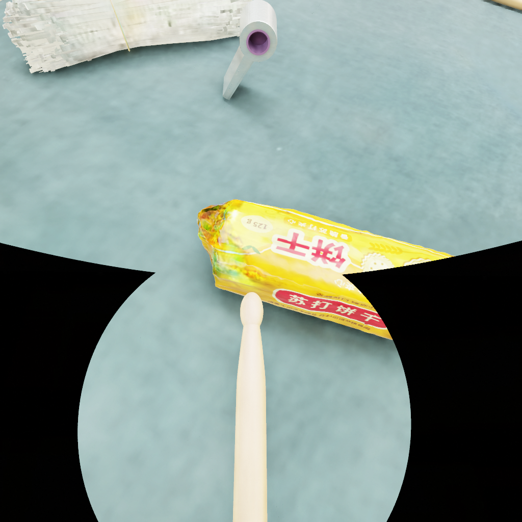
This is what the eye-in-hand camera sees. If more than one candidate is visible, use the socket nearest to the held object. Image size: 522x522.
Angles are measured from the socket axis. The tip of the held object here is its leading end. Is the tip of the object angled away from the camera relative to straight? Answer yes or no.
yes
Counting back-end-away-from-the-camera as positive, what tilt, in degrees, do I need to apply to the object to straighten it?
2 degrees
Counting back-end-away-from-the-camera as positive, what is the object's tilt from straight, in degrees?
-2 degrees
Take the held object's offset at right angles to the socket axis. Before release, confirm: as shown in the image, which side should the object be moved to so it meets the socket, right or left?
Right
